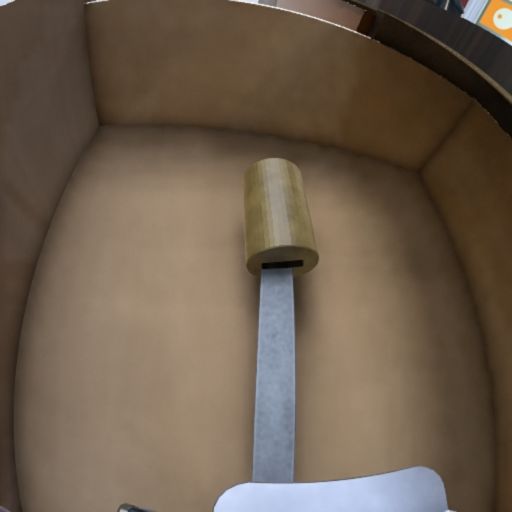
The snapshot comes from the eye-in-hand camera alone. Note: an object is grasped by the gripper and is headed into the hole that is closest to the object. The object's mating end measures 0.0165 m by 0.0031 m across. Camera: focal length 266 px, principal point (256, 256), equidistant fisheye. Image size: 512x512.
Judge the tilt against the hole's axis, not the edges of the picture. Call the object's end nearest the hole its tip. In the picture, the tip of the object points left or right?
right
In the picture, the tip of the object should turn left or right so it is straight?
left
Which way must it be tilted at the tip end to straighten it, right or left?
left
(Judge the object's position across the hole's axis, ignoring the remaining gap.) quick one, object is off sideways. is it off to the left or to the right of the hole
to the left
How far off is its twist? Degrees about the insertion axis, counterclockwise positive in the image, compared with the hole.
+6
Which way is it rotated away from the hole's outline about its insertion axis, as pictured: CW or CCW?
CCW
